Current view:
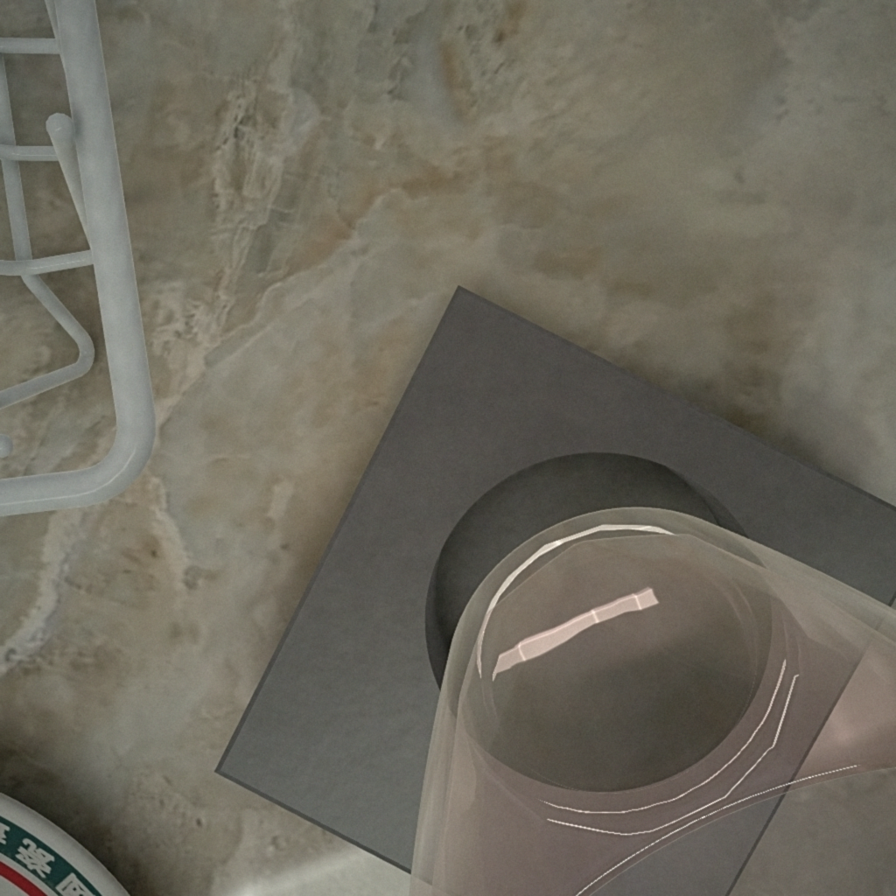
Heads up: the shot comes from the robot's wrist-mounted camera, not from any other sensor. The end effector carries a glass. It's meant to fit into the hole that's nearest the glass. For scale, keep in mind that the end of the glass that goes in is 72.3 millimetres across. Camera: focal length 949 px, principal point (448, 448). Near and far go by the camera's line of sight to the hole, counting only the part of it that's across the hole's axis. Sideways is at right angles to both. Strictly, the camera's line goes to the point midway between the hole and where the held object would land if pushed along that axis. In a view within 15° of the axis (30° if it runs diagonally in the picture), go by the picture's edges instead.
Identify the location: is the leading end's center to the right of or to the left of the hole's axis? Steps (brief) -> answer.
Leading end at (620, 670), hole at (596, 624)
Gap along the axis ≈ 36.1 mm
Pushed straight in, it lands at (599, 620)
Its miss has a component of 4.1 px to the right
Scale that way ≈ 4.69 px/mm
Offset = 4.1 / 4.69 = 0.9 mm
Final answer: Right
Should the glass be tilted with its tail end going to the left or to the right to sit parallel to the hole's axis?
Left
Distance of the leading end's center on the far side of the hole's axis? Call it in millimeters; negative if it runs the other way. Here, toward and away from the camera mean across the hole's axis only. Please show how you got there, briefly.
Leading end at (620, 670), hole at (596, 624)
Gap along the axis ≈ 36.1 mm
Pushed straight in, it lands at (599, 620)
Its miss has a component of 2.7 px nearer to the camera
Scale that way ≈ 4.63 px/mm
Offset = 2.7 / 4.63 = 0.6 mm
Final answer: -0.6
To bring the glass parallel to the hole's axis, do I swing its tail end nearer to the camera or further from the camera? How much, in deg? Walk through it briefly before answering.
Leading end at (620, 670)
50 mm back along its center line: (719, 861)
If it were straight, that would be at (670, 790)
The difference has a component of 88.2 px further from the camera
At about 7.89 px/mm, that's 88.2 / 7.89 = 11.2 mm
Its tail end leans asin(11.2 / 50) = 13° that way, so its leading end points nearer to the camera
Final answer: Nearer, 13°
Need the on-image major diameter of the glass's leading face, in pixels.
347 px
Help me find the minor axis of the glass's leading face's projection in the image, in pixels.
308 px
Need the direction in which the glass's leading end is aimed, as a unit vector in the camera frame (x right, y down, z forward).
[-0.07, -0.25, 0.97]
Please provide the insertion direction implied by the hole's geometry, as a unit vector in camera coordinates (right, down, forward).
[0.06, -0.06, 1.00]
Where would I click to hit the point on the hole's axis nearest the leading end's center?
(616, 675)
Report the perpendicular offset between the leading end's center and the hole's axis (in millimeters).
1.0 mm
